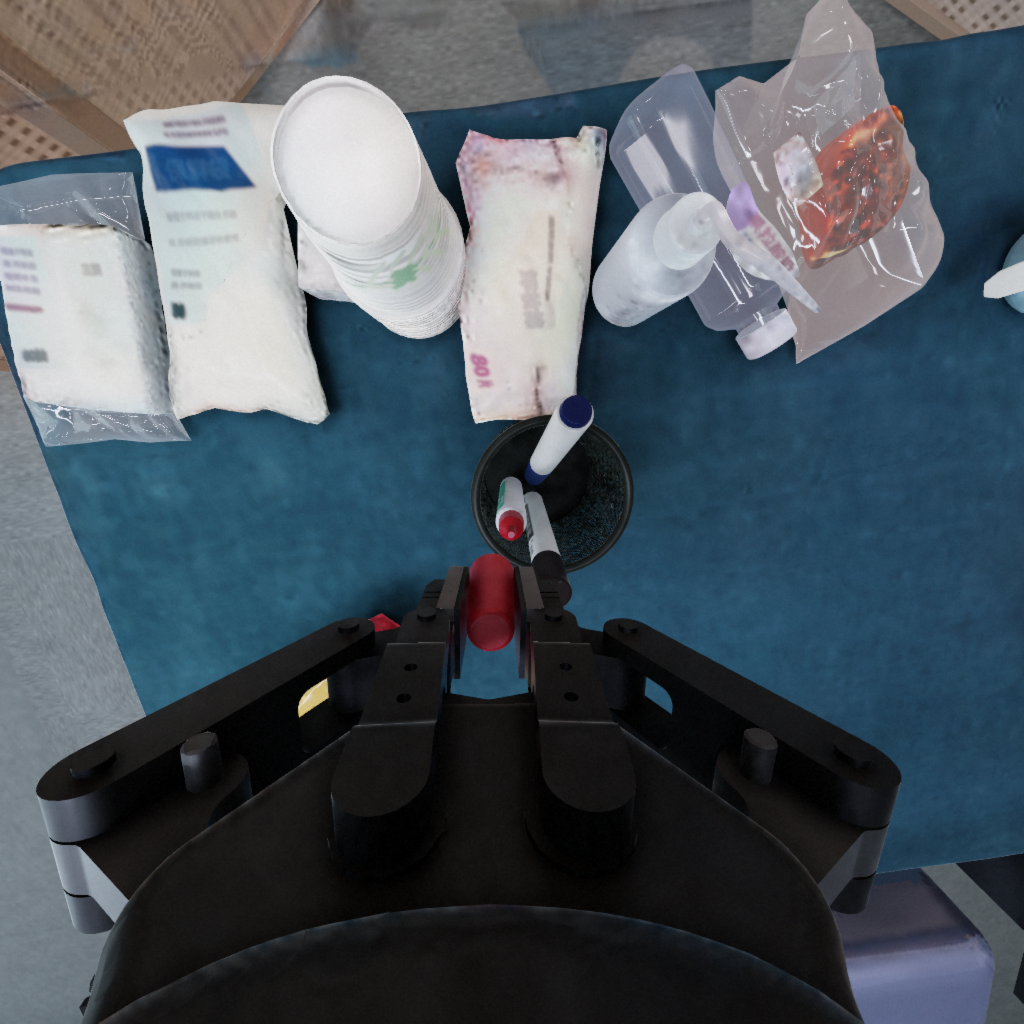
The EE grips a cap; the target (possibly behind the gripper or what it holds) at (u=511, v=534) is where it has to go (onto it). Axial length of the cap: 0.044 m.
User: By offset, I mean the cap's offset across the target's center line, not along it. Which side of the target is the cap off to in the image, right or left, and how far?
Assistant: Left, 9 mm

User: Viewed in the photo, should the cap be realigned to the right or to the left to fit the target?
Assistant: Right

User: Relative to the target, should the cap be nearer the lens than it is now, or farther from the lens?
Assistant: Nearer

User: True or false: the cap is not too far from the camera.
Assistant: False

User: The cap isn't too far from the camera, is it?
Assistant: Yes, it is.
